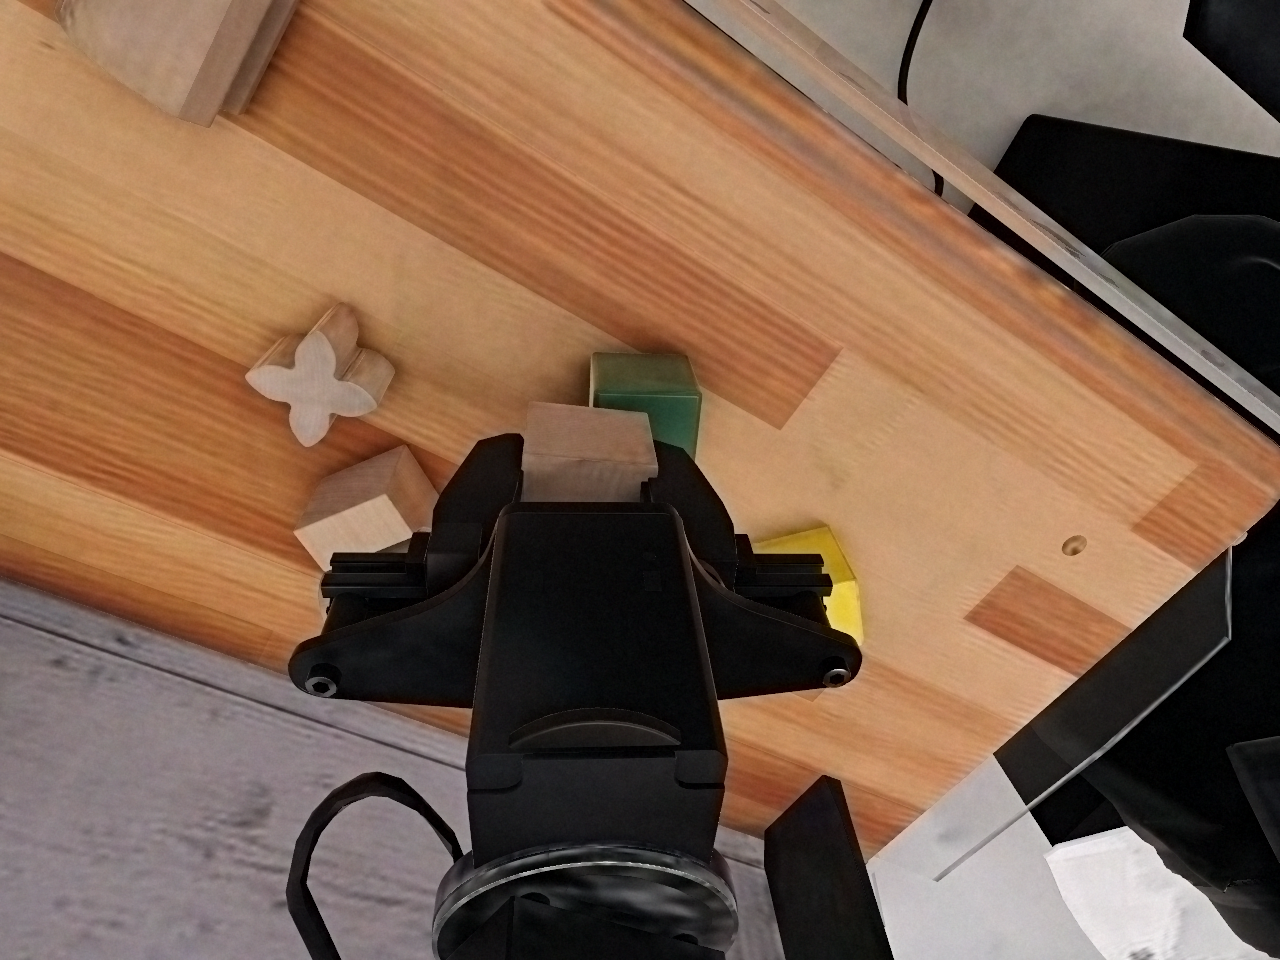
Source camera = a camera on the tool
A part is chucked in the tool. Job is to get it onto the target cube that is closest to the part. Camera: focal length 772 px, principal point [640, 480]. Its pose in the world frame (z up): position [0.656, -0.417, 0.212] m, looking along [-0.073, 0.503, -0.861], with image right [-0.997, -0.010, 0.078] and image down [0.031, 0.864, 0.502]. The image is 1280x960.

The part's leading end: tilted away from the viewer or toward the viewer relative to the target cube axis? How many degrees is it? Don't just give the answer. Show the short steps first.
If it were straight, the part would be seen about 28° from end-on
It's seen about 27° from end-on
Its tail end leans 28 - 27 = 1° toward the viewer, so its leading end points away from the viewer
So: 1° away
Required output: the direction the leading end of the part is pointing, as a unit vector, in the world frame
[0.00, 0.02, -1.00]
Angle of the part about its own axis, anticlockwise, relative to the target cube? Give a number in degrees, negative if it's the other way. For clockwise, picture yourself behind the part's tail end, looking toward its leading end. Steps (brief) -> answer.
Across its leading end, its midline runs from [524, 451] to [639, 462]
Matched to the target cube, that would run from [524, 455] to [639, 458]
So it's rolled about 4° clockwise
So: -4
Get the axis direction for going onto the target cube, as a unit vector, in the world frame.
[0.00, 0.00, -1.00]
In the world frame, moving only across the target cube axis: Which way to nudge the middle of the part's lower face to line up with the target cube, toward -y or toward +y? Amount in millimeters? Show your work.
Move to the right ≈ 16.8 mm, along [-1.00, -0.09, 0.00]
Move away from the viewer ≈ 1.4 mm, along [-0.09, 1.00, 0.00]
y: 16.8 × -0.09 + 1.4 × 1.0 = -0.1 mm
So: 0.1 mm -y
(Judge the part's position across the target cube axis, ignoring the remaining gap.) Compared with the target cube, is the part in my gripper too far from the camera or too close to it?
It's too close to the camera.
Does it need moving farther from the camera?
Yes.
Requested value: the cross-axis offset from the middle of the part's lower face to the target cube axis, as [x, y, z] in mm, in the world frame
[-16.9, -0.1, 0.0]
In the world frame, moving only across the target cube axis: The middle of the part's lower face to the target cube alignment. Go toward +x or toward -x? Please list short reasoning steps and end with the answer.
Move to the right ≈ 16.8 mm, along [-1.00, -0.09, 0.00]
Move away from the viewer ≈ 1.4 mm, along [-0.09, 1.00, 0.00]
x: 16.8 × -1.0 + 1.4 × -0.09 = -16.9 mm
So: -x
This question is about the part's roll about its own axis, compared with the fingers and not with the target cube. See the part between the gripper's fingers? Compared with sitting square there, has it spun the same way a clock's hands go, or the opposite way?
It has spun the same way as a clock's hands, by 5°.
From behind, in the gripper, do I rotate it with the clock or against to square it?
against
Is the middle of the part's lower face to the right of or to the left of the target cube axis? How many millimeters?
16.8 mm left
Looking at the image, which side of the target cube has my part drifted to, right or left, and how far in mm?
Left, 16.8 mm
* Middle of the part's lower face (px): [582, 456]
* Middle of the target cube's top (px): [645, 441]
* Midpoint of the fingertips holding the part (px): [581, 473]
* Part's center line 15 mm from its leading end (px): [583, 485]
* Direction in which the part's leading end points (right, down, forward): [-0.08, -0.48, 0.87]
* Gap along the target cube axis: 7.4 mm
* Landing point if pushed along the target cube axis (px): [582, 443]
